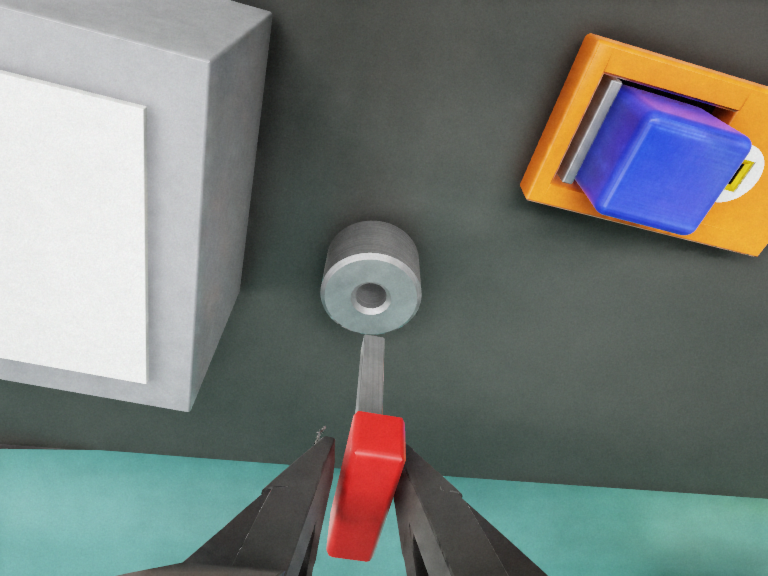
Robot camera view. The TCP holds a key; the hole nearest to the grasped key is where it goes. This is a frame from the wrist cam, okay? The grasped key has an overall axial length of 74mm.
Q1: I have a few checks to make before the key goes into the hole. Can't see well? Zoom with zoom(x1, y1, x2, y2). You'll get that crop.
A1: zoom(290, 240, 480, 430)
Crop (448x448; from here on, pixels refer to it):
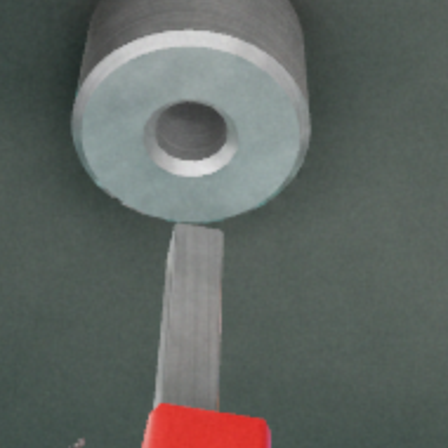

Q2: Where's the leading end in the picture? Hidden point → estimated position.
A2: x=195, y=243

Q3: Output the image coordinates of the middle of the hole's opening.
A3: x=190, y=138

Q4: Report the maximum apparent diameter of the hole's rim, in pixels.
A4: 90 px

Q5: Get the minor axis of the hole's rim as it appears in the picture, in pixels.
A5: 72 px

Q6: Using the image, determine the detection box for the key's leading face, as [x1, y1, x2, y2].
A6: [166, 220, 223, 266]

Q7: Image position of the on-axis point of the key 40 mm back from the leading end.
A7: x=184, y=423

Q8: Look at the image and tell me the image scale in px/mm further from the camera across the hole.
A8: 4.4

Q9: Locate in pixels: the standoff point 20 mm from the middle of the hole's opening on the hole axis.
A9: x=186, y=208

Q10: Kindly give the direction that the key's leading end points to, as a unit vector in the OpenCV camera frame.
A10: [0.02, -0.52, 0.85]

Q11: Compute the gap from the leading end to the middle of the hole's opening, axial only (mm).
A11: 29.3 mm

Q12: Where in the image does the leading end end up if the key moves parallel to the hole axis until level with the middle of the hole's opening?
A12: x=199, y=137

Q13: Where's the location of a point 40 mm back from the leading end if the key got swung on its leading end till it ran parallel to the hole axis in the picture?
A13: x=186, y=437

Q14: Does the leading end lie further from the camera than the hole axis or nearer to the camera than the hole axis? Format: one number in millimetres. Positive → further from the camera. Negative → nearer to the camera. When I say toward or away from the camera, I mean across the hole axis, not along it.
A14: -0.4

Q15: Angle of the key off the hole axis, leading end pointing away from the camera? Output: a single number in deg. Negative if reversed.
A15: 4

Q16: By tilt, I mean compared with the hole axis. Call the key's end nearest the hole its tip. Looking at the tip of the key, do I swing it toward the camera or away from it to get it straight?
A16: Toward
